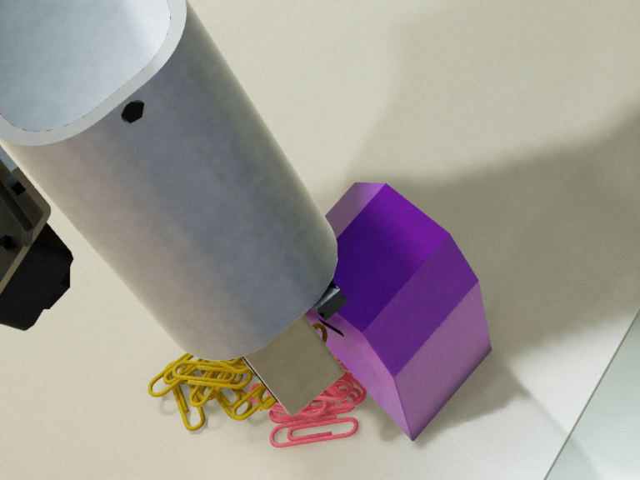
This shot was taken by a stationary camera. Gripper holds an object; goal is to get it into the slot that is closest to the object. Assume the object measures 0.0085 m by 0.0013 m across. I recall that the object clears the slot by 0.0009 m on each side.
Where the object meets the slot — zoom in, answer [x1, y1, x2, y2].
[270, 280, 370, 380]
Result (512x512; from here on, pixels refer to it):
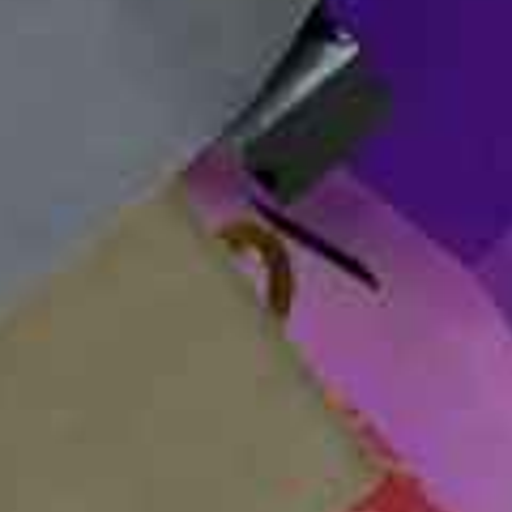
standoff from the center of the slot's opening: 1.3 mm
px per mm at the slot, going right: 18.5
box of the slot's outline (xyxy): [249, 197, 379, 289]
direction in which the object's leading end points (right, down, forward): [0.59, -0.79, -0.17]
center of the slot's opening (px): [314, 243]

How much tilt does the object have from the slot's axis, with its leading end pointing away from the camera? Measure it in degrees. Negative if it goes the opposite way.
-23
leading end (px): [277, 235]
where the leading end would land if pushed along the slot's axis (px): [292, 218]

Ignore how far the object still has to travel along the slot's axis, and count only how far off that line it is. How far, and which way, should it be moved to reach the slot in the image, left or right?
1.8 mm right

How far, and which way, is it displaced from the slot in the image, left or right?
1.8 mm left

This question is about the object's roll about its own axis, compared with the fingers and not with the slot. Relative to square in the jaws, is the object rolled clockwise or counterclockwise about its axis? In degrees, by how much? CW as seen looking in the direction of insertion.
clockwise, 1°
